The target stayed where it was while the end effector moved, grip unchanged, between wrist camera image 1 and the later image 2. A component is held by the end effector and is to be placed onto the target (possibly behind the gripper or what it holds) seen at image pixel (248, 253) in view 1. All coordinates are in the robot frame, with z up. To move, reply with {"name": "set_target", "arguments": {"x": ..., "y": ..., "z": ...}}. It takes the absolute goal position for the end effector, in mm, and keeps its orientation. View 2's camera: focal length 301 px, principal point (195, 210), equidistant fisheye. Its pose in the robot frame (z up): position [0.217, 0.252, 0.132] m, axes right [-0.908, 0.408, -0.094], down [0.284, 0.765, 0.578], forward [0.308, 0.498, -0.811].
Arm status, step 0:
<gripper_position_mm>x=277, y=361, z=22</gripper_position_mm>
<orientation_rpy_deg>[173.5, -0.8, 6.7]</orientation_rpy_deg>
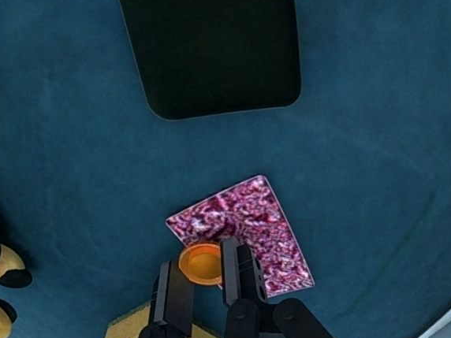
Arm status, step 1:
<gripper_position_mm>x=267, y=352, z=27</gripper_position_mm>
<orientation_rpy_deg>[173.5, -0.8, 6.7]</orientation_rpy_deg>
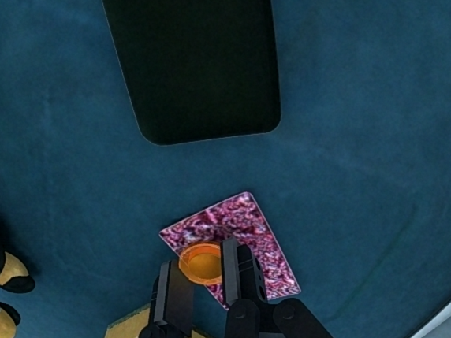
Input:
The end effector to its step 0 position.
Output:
{"name": "set_target", "arguments": {"x": 277, "y": 361, "z": 22}}

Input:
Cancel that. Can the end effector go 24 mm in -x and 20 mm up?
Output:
{"name": "set_target", "arguments": {"x": 243, "y": 352, "z": 47}}

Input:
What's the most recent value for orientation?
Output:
[173.5, -0.8, 6.7]
